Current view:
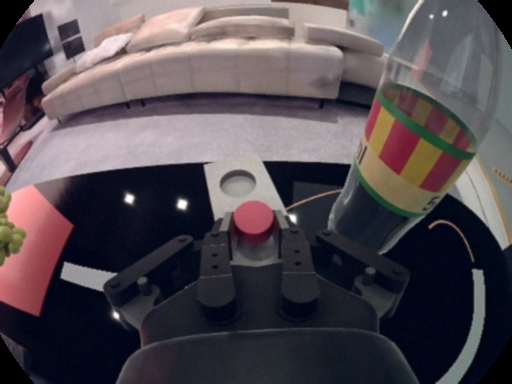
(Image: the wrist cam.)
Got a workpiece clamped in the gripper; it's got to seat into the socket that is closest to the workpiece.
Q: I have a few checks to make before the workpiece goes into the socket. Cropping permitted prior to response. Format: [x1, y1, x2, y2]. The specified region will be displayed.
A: [200, 210, 300, 310]
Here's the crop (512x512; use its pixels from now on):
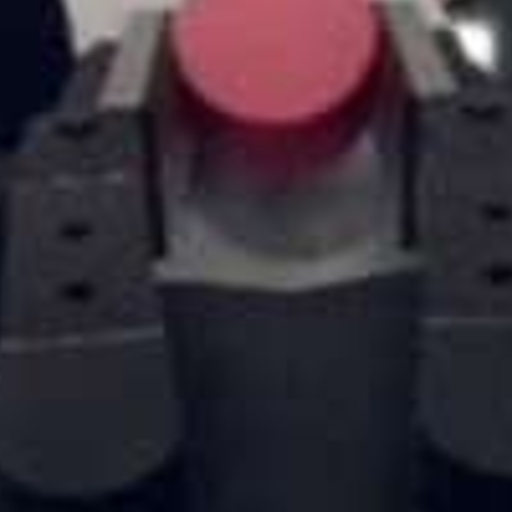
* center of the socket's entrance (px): [295, 153]
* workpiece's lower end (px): [276, 87]
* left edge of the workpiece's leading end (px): [174, 91]
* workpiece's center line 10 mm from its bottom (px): [275, 54]
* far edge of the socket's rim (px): [290, 54]
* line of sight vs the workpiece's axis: 28 deg
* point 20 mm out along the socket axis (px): [293, 91]
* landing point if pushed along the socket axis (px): [278, 120]
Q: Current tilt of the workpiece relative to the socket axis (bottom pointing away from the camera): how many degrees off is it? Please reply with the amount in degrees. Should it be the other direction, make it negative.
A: 1
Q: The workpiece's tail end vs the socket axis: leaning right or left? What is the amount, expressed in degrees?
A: 1 deg right
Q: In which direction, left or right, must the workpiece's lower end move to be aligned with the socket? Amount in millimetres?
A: 2.4 mm right
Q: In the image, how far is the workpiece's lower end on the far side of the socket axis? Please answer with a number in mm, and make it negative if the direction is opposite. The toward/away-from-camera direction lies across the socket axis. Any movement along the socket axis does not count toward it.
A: 5.9
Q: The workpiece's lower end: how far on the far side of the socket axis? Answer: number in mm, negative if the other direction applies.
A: 5.9
